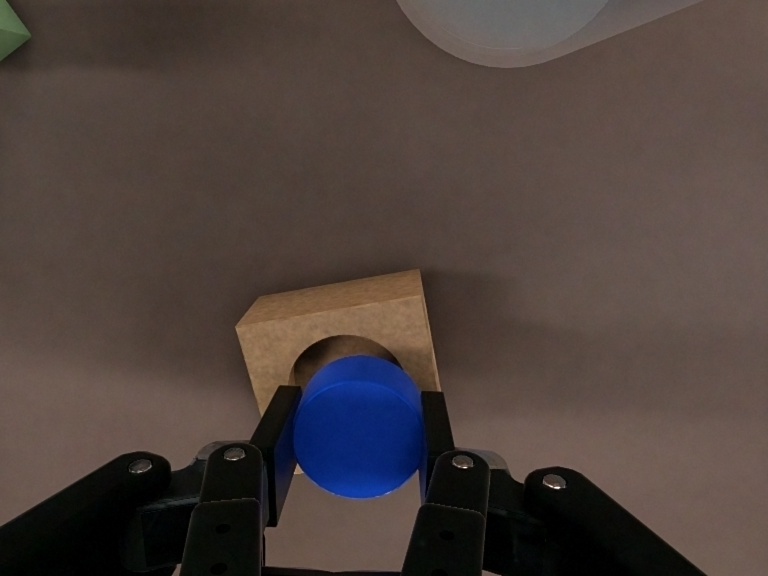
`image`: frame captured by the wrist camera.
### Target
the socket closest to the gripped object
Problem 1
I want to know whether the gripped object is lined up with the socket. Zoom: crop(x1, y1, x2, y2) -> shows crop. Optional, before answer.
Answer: crop(230, 290, 480, 540)
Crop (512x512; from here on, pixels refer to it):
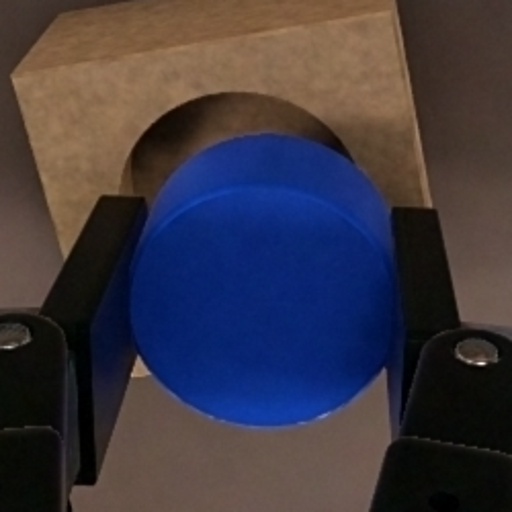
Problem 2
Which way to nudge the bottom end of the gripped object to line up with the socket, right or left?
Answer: Left
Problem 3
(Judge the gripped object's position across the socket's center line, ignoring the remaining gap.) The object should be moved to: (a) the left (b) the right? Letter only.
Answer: a
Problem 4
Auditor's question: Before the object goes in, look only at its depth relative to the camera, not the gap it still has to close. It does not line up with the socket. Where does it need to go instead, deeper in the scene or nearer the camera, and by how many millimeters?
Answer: Nearer the camera, 2.1 mm
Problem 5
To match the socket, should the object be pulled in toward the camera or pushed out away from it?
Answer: Pulled in
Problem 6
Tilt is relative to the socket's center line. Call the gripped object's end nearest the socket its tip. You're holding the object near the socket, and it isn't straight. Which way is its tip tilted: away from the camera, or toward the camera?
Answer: away
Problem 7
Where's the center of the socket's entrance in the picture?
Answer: [241, 205]
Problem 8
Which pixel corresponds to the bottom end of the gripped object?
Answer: [270, 251]
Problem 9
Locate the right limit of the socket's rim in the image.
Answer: [362, 225]
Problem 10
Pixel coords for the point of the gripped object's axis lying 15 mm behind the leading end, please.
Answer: [263, 304]
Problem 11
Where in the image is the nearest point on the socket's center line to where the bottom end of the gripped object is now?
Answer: [235, 233]
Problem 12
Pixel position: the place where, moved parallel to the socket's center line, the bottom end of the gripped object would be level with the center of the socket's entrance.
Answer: [274, 223]
